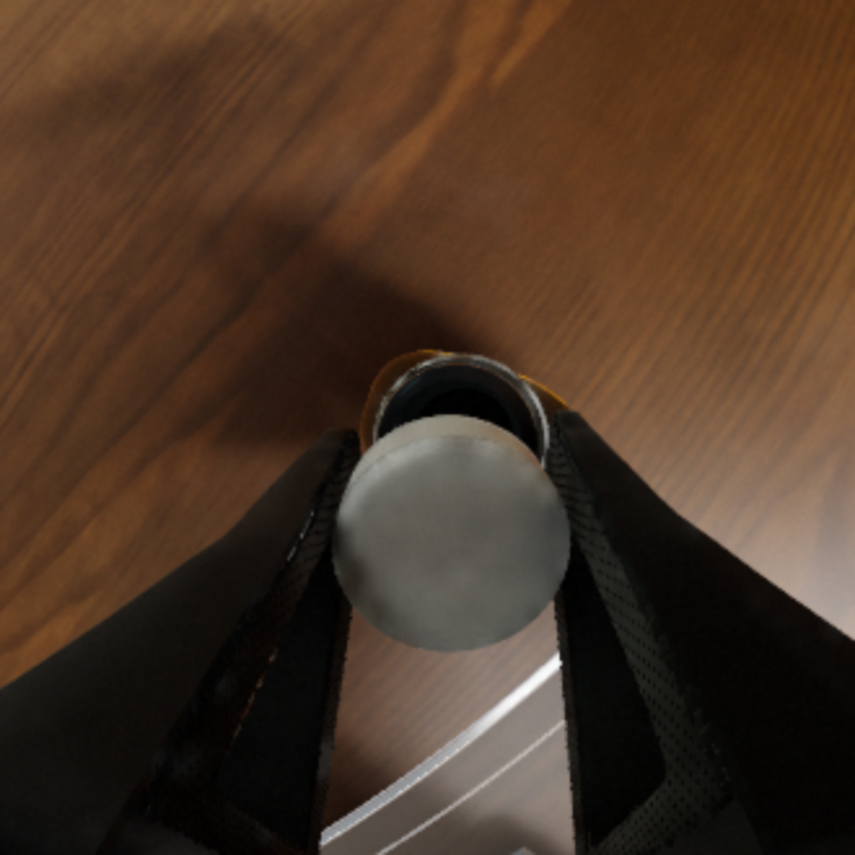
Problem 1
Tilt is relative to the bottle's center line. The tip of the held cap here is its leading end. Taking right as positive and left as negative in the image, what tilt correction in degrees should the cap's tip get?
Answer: 6°
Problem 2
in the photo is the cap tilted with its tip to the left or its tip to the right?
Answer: left
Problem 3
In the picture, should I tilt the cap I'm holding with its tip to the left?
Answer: No
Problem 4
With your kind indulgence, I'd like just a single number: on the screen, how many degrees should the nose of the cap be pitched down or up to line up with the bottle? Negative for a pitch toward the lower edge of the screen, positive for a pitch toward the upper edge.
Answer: -9°
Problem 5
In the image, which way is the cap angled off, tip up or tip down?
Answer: Tip up
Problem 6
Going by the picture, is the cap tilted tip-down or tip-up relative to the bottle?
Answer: tip-up
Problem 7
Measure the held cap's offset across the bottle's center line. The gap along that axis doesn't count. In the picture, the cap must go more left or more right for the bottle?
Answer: More right
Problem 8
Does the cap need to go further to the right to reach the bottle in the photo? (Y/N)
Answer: Y
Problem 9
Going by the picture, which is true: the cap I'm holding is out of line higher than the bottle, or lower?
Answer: lower
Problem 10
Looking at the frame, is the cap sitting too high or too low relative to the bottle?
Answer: Too low
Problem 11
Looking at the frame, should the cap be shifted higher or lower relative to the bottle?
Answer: Higher
